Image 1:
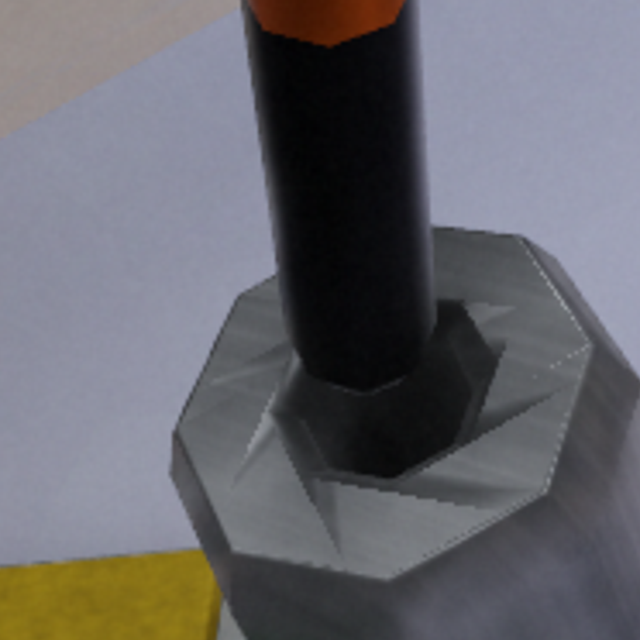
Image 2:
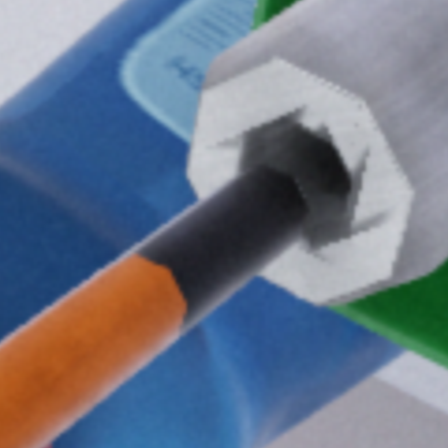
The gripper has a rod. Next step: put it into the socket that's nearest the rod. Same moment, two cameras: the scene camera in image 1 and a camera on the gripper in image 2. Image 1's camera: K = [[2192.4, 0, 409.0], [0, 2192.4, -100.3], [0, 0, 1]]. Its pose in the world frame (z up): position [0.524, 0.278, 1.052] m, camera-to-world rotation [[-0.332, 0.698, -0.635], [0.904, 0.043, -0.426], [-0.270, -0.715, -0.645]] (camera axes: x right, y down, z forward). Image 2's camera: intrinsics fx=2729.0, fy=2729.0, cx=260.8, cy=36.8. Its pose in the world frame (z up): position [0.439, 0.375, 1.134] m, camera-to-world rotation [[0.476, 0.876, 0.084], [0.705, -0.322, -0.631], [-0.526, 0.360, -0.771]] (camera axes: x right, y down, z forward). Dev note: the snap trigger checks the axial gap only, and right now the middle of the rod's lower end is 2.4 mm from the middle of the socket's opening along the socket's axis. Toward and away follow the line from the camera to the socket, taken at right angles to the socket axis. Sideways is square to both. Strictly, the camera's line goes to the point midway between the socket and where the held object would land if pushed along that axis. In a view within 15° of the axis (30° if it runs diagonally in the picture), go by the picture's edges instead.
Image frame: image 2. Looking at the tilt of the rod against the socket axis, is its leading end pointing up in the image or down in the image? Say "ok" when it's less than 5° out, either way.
ok
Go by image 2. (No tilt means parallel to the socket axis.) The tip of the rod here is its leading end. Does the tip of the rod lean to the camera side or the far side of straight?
It leans to the far side, by 13°.
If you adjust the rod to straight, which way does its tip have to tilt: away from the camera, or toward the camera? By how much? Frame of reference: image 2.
Toward the camera, 13 degrees
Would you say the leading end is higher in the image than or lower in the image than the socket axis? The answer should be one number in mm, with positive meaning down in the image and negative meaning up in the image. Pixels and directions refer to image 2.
0
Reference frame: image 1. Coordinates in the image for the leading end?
(364, 360)
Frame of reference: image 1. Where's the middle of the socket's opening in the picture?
(381, 385)
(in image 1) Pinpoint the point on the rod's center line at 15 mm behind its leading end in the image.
(346, 172)
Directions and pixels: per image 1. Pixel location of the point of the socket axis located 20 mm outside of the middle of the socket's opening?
(259, 135)
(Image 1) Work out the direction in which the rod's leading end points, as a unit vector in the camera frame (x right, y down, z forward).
[0.04, 0.72, 0.69]
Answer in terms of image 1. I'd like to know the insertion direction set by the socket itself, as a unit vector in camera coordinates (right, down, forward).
[0.27, 0.72, 0.64]
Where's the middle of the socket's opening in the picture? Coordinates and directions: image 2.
(295, 184)
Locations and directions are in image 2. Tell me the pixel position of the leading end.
(279, 197)
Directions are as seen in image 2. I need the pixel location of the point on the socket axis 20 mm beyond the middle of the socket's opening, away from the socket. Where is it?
(163, 287)
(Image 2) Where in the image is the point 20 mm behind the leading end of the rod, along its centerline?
(182, 271)
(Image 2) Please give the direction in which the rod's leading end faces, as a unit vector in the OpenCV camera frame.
[0.38, -0.23, 0.90]
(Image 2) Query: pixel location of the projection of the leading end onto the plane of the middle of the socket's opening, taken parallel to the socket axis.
(294, 186)
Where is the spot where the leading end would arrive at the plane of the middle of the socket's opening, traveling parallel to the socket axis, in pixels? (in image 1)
(377, 387)
